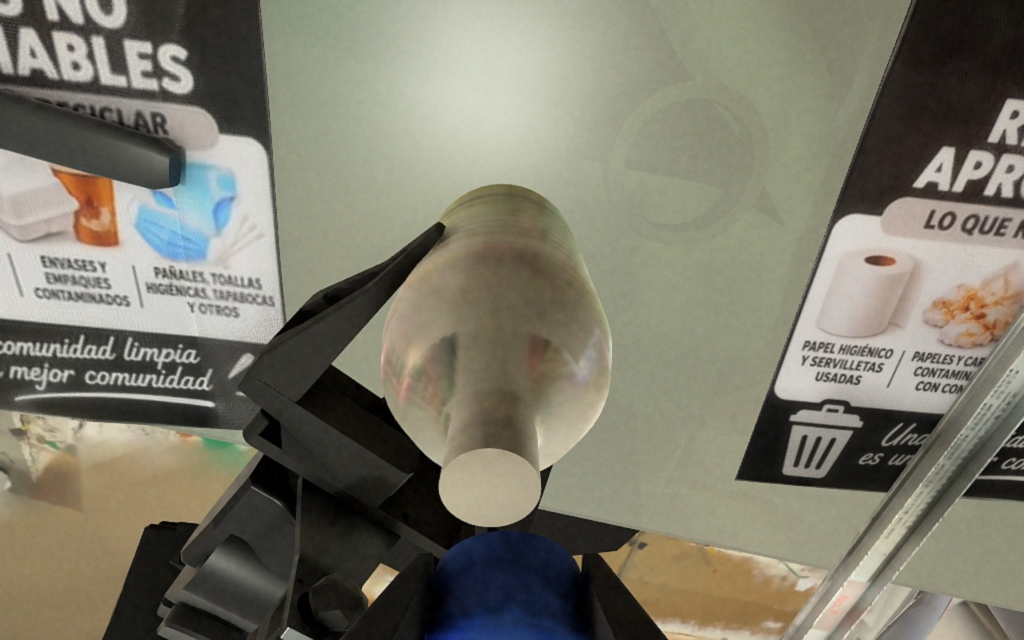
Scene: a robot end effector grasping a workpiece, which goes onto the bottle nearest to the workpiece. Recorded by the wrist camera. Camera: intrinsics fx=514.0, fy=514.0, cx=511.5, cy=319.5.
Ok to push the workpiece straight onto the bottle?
No. Move the workpiece 4.5 mm left. Then slide it straight on.
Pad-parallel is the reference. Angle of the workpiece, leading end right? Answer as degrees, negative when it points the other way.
0
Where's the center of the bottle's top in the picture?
[489, 489]
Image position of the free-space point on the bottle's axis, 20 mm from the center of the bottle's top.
[485, 561]
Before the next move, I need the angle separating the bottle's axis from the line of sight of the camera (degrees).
43 degrees
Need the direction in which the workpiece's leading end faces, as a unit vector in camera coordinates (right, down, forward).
[0.00, -0.45, 0.89]
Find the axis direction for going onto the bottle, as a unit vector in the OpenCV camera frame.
[0.00, -0.42, 0.91]
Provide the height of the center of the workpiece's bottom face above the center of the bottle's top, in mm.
24.6 mm
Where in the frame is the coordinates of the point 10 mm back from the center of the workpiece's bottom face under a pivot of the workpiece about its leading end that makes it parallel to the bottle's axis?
[507, 632]
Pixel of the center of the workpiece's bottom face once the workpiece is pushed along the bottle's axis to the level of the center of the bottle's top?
[508, 490]
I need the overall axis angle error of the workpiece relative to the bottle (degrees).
2 degrees
